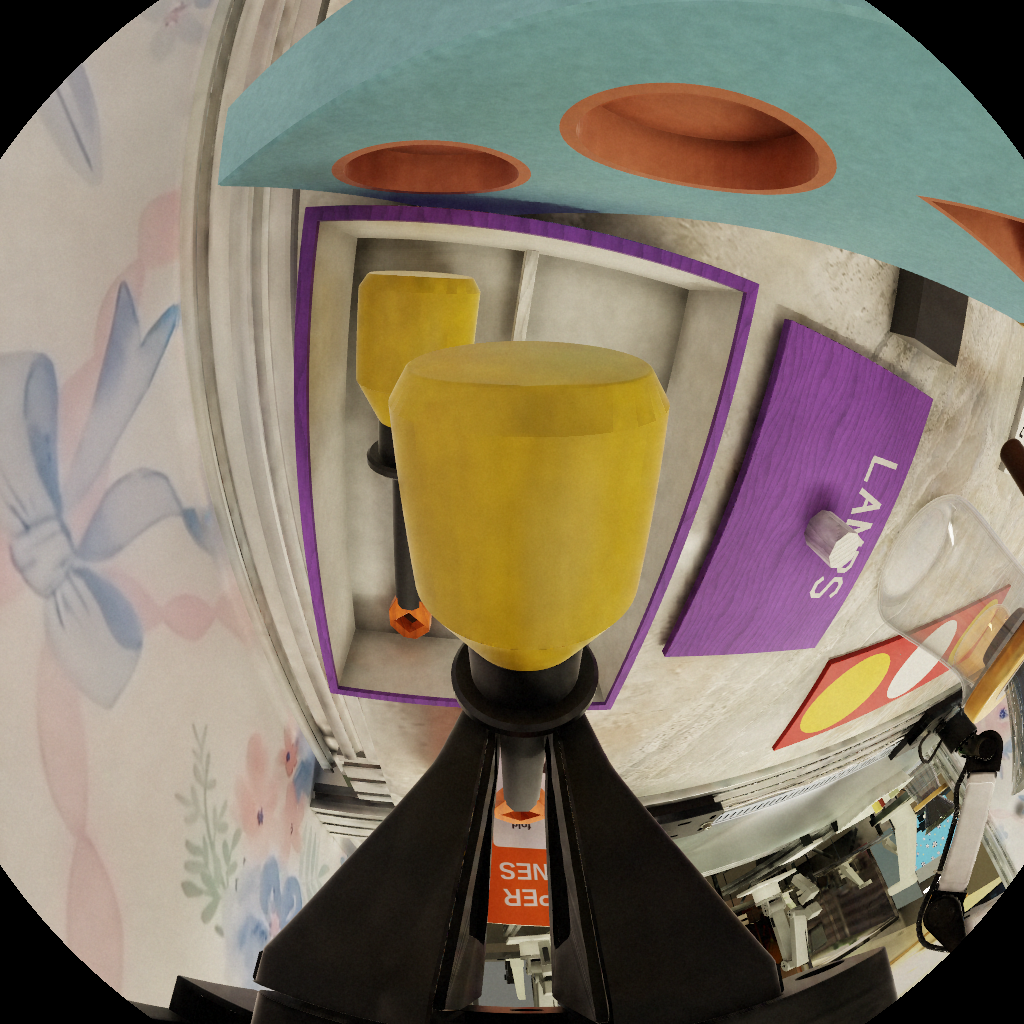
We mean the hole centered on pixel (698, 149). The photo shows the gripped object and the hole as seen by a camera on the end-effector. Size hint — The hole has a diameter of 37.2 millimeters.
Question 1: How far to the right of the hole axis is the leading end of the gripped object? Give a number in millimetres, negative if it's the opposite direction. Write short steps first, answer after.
Leading end at x=529, y=357, hole at x=698, y=149
Gap along the axis ≈ 36.0 mm
Pushed straight in, it lands at x=550, y=89
Its miss has a component of 149.4 px left
Scale that way ≈ 7.43 px/mm
Offset = 149.4 / 7.43 = 20.1 mm
=> -20.1
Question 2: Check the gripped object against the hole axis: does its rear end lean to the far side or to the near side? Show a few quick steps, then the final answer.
If it were straight, the gripped object would be seen about 97° from end-on
It's seen about 100° from end-on
Its rear end leans 100 - 97 = 3° to the far side, so its leading end points to the near side
=> far side
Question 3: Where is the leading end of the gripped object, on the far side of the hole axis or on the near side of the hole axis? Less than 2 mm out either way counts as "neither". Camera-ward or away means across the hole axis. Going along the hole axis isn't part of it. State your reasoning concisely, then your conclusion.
Leading end at x=529, y=357, hole at x=698, y=149
Gap along the axis ≈ 36.0 mm
Pushed straight in, it lands at x=550, y=89
Its miss has a component of 44.8 px to the near side
Scale that way ≈ 2.82 px/mm
Offset = 44.8 / 2.82 = 15.9 mm
=> near side
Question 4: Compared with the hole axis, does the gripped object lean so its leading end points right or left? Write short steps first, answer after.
Leading end at x=529, y=357
50 mm back along its center line: x=525, y=642
If it were straight, that would be at x=504, y=652
The difference has a component of 17.5 px right
At about 5.5 px/mm, that's 17.5 / 5.5 = 3.2 mm
Its rear end leans asin(3.2 / 50) = 4° that way, so its leading end points left
=> left
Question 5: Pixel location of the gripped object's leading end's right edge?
x=660, y=367
